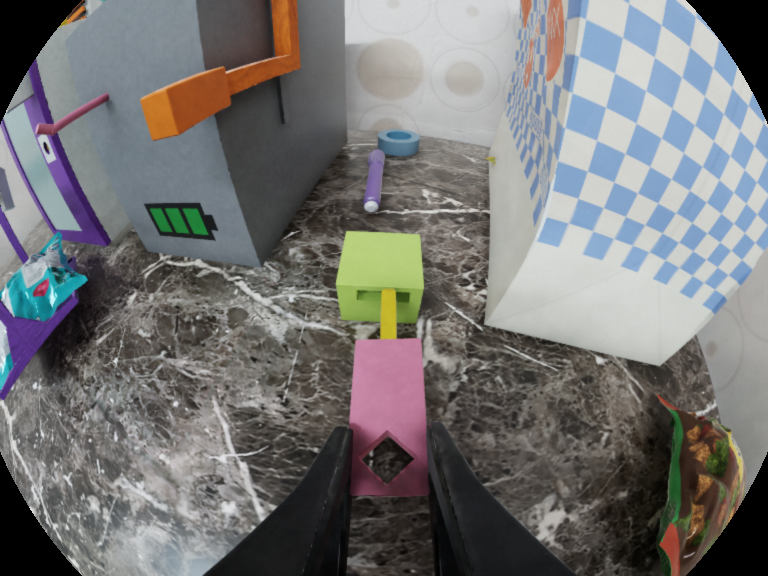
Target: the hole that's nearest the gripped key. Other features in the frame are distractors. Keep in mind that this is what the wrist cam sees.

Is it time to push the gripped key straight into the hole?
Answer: No. Tilt the gripped key's back end 3° away from the viewer, pivoting on its leading end. Turn it 5° clockwise, as seen from its back end. Move the gripped key 2.8 mm to the left and 8.8 mm away from the viewer. Then push it straight in.
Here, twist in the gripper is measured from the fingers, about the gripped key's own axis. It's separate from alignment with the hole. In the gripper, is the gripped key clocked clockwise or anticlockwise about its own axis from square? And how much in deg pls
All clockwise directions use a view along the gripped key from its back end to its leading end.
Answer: 2° anticlockwise
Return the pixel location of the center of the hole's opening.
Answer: (383, 296)
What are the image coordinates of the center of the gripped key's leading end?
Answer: (388, 291)
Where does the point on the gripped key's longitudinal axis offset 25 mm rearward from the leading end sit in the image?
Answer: (388, 332)
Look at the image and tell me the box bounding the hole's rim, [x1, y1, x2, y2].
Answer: [356, 289, 410, 302]
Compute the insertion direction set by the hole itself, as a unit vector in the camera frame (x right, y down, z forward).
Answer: [0.04, -0.76, 0.64]
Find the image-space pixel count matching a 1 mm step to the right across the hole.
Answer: 1.9
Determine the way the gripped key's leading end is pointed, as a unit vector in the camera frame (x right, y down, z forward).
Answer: [0.01, -0.73, 0.69]
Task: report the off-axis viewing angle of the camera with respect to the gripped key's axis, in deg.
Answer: 47
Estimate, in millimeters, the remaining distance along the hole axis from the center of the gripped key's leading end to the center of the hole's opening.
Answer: 3.5 mm
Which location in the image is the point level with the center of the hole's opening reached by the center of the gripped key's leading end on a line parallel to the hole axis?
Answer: (389, 286)
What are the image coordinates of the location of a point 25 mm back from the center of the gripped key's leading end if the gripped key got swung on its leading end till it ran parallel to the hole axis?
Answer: (387, 333)
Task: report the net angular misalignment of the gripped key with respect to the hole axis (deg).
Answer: 4
